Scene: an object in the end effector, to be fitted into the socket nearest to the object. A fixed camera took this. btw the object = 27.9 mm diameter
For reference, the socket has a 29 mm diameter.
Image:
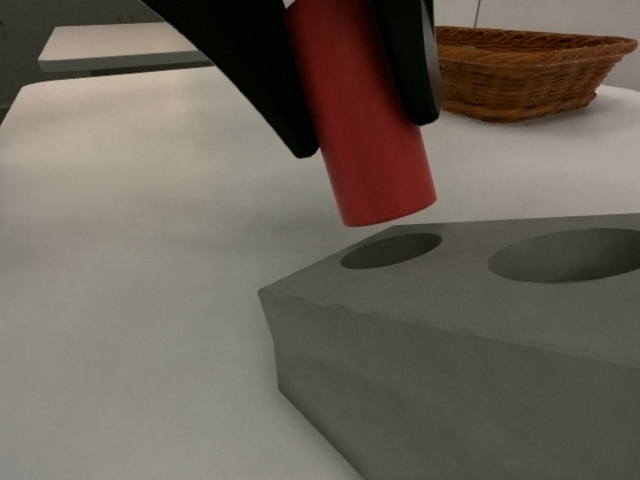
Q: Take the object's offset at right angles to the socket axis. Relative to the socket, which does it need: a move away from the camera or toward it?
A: toward

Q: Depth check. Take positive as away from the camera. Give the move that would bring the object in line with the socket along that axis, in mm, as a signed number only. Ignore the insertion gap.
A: -6.1

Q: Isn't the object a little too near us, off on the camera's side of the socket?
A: No

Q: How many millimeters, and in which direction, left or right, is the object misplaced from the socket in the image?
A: 2.5 mm, right

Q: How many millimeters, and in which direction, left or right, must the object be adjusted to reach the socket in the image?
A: 2.5 mm, left
